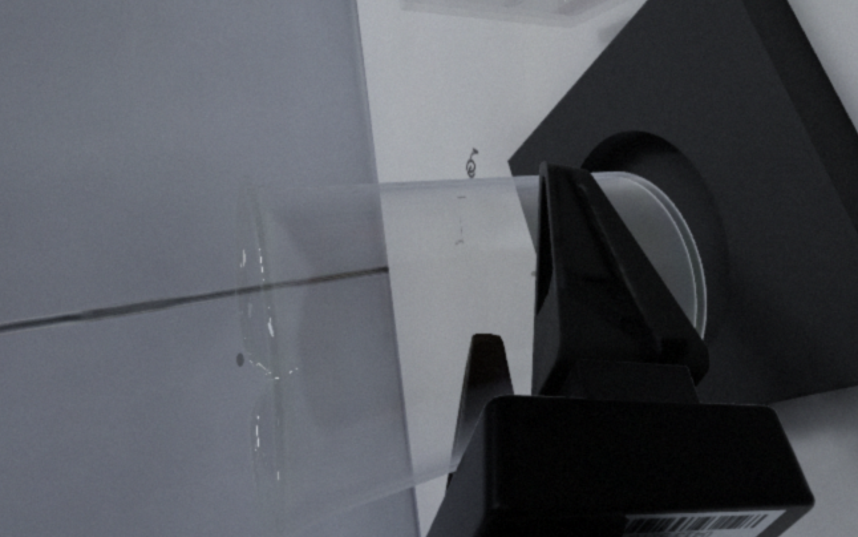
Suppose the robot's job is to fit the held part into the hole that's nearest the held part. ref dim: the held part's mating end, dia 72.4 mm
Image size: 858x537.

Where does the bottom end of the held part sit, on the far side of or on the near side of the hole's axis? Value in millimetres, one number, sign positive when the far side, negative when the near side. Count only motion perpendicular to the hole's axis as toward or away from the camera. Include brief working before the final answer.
Leading end at (630, 280), hole at (634, 250)
Gap along the axis ≈ 1.3 mm
Pushed straight in, it lands at (633, 280)
Its miss has a component of 7.9 px to the far side
Scale that way ≈ 1.94 px/mm
Offset = 7.9 / 1.94 = 4.1 mm
Final answer: 4.1

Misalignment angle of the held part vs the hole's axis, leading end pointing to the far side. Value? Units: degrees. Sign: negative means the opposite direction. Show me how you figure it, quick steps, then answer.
If it were straight, the held part would be seen about 51° from end-on
It's seen about 52° from end-on
Its tail end leans 52 - 51 = 1° to the far side, so its leading end points to the near side
Final answer: -1

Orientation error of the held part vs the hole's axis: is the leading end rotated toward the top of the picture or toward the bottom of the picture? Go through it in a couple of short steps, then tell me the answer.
Leading end at (630, 280)
50 mm back along its center line: (490, 308)
If it were straight, that would be at (492, 313)
The difference has a component of 5.3 px toward the top of the picture
At about 3.68 px/mm, that's 5.3 / 3.68 = 1.4 mm
Its tail end leans asin(1.4 / 50) = 2° that way, so its leading end points toward the bottom of the picture
Final answer: down

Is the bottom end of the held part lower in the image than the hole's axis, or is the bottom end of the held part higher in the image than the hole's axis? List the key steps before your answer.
Leading end at (630, 280), hole at (634, 250)
Gap along the axis ≈ 1.3 mm
Pushed straight in, it lands at (633, 280)
Its miss has a component of 28.3 px toward the bottom of the picture
Scale that way ≈ 3.08 px/mm
Offset = 28.3 / 3.08 = 9.2 mm
Final answer: lower

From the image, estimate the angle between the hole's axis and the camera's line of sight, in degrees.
50°
